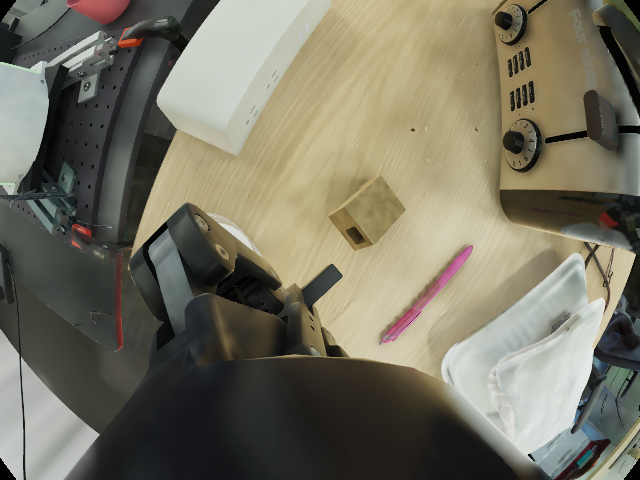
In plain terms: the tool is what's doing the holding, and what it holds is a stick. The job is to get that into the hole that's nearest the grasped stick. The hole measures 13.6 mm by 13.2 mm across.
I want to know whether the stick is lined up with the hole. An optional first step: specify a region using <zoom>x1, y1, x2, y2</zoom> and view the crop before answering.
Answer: <zoom>280, 210, 400, 330</zoom>
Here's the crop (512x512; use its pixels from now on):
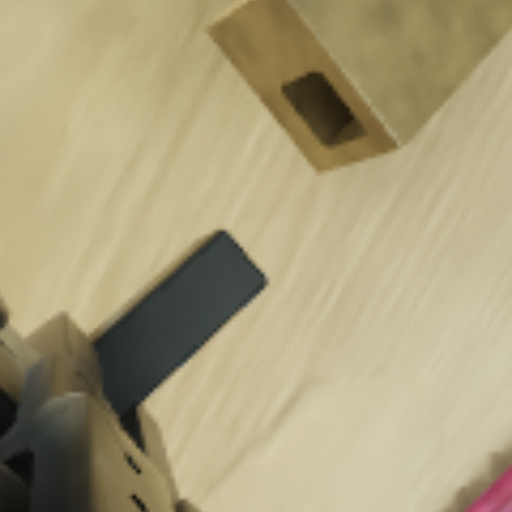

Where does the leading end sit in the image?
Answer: [237, 257]

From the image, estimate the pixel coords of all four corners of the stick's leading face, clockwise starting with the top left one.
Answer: [202, 233], [225, 224], [274, 282], [248, 288]

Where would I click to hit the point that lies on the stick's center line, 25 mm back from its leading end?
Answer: [117, 367]

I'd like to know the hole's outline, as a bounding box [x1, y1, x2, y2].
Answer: [277, 68, 369, 149]

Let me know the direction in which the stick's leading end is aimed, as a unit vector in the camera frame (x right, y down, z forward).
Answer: [0.71, -0.60, 0.35]

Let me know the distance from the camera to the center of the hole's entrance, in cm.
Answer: 18.7 cm

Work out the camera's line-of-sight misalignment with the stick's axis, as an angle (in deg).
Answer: 71 deg

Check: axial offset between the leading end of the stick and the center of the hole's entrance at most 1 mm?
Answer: no

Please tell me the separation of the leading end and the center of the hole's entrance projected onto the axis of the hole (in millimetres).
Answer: 30 mm

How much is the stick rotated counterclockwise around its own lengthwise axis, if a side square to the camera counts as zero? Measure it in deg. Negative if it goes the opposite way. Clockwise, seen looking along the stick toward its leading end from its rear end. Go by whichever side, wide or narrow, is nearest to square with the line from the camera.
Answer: -8

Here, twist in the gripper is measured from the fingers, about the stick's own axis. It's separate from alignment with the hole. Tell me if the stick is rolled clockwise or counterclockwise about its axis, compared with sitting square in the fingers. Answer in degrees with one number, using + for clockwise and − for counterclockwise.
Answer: -7

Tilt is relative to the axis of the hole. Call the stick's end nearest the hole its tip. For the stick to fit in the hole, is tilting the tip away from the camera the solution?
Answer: Yes

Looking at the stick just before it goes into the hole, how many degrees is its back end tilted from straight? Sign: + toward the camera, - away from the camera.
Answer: -5°

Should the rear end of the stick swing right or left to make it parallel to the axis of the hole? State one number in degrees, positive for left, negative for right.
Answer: -3

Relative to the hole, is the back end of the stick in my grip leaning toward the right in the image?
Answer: No
